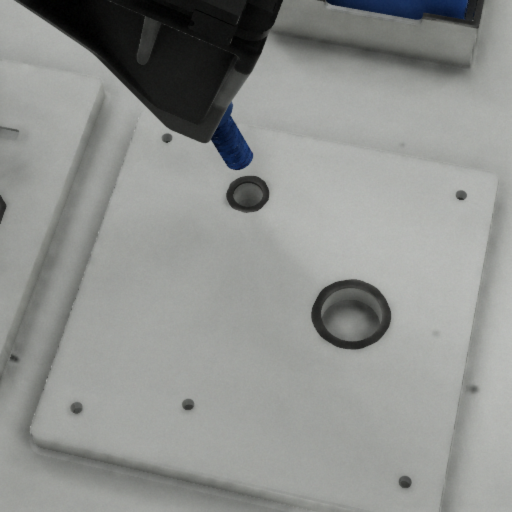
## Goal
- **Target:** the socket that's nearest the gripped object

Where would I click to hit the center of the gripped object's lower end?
(240, 159)
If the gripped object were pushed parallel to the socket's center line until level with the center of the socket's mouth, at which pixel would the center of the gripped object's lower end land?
(242, 193)
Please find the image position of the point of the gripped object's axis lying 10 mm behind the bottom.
(225, 138)
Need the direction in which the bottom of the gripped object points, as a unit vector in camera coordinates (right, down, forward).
[0.39, 0.54, 0.75]
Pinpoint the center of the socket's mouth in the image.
(248, 194)
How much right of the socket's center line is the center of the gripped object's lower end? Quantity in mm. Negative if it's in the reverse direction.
-1.8
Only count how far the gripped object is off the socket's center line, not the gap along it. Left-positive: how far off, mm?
1.8 mm
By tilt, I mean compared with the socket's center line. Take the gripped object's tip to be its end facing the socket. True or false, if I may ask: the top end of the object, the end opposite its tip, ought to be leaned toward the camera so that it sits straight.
True
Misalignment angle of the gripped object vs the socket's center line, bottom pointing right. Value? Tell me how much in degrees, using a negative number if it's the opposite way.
22
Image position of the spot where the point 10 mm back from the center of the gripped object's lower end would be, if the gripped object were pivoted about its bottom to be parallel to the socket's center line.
(238, 139)
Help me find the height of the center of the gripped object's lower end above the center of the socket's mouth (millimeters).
18.2
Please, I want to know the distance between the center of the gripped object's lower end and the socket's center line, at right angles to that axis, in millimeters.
1.8
